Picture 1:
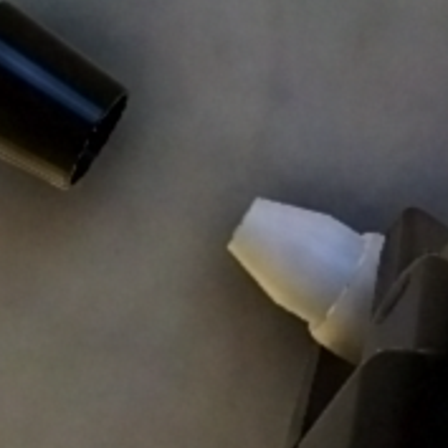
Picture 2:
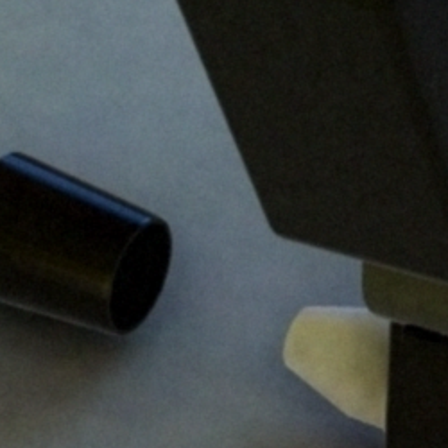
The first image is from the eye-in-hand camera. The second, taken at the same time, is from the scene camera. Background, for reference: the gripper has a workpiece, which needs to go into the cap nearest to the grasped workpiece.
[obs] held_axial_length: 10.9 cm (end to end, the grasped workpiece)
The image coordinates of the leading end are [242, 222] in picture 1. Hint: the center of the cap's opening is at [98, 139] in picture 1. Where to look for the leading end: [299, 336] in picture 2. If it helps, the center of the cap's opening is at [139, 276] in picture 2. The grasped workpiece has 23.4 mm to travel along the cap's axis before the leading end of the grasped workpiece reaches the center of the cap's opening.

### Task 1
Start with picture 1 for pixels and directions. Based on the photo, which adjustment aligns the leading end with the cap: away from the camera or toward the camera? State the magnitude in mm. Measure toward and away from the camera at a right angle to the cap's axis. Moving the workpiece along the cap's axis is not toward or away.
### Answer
toward, 0.2 mm
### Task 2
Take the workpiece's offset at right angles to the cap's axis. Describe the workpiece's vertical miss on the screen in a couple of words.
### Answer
Too far up
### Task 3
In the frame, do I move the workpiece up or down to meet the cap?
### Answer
down
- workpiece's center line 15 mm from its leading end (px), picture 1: [331, 276]
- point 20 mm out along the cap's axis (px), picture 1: [218, 213]
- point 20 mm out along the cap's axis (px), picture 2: [273, 327]
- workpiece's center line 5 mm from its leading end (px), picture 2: [333, 349]
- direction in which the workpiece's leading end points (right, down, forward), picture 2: [-0.86, -0.31, 0.41]
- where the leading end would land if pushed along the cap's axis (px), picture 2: [142, 277]
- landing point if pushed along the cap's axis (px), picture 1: [101, 135]
